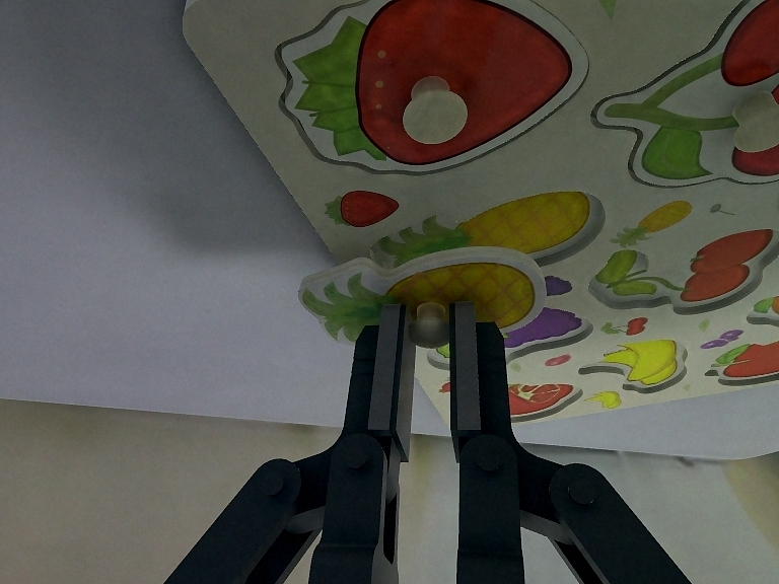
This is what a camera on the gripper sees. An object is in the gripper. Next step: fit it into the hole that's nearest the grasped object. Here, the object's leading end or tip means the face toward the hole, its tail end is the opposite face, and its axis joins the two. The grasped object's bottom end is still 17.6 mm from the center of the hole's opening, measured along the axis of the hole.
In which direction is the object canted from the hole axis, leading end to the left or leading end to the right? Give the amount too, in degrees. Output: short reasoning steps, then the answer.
Leading end at [422, 295]
10 mm back along its center line: [420, 324]
If it were straight, that would be at [425, 326]
The difference has a component of 4.4 px to the left
At about 3.65 px/mm, that's 4.4 / 3.65 = 1.2 mm
Its tail end leans asin(1.2 / 10) = 7° that way, so its leading end points to the right
=> Right, 7 deg
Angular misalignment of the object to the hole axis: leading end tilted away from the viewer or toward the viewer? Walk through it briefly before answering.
If it were straight, the object would be seen about 60° from end-on
It's seen about 52° from end-on
Its tail end leans 60 - 52 = 8° toward the viewer, so its leading end points away from the viewer
=> Away
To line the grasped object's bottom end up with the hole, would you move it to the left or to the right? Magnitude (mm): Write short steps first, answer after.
Leading end at [422, 295], hole at [487, 245]
Gap along the axis ≈ 17.6 mm
Pushed straight in, it lands at [415, 245]
Its miss has a component of 70.3 px to the left
Scale that way ≈ 3.31 px/mm
Offset = 70.3 / 3.31 = 21.2 mm
=> Right, 21.2 mm
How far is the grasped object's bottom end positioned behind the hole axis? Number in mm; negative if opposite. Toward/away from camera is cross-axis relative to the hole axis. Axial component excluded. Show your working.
Leading end at [422, 295], hole at [487, 245]
Gap along the axis ≈ 17.6 mm
Pushed straight in, it lands at [415, 245]
Its miss has a component of 13.1 px toward the viewer
Scale that way ≈ 1.89 px/mm
Offset = 13.1 / 1.89 = 6.9 mm
=> -6.9
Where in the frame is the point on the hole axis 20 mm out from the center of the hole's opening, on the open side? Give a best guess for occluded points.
[499, 302]
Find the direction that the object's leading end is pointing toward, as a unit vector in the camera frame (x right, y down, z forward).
[0.07, -0.79, 0.61]
